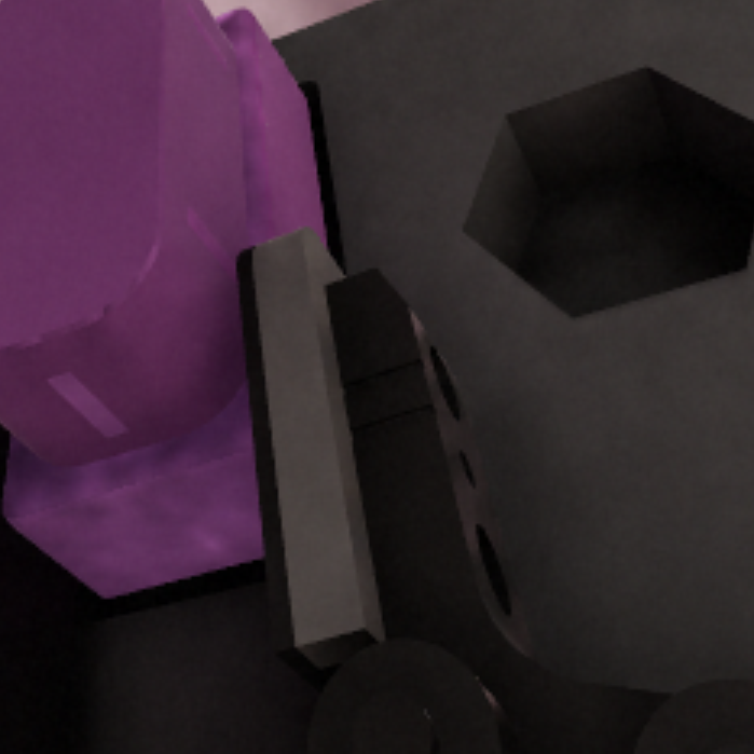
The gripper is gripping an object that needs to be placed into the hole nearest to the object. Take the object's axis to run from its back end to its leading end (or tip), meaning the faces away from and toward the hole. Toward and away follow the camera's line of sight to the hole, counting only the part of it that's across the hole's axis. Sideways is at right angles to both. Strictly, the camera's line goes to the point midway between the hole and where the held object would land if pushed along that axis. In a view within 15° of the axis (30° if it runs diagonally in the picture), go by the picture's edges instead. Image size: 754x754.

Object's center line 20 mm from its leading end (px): [135, 209]
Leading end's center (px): [217, 309]
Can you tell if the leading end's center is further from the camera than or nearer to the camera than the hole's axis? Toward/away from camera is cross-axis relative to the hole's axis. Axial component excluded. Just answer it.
Nearer
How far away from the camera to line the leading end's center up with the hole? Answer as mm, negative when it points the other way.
1.6
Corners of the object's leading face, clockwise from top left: [119, 165], [306, 93], [367, 531], [95, 602]
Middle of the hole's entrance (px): [215, 309]
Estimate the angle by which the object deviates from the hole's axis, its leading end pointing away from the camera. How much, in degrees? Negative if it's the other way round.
-2
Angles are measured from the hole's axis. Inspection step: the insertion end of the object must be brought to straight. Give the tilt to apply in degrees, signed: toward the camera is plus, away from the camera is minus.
-2°
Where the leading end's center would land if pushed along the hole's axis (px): [222, 315]
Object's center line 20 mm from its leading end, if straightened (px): [137, 212]
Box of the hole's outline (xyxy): [76, 76, 388, 626]
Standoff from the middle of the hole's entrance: 1.5 mm
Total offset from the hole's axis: 1.6 mm
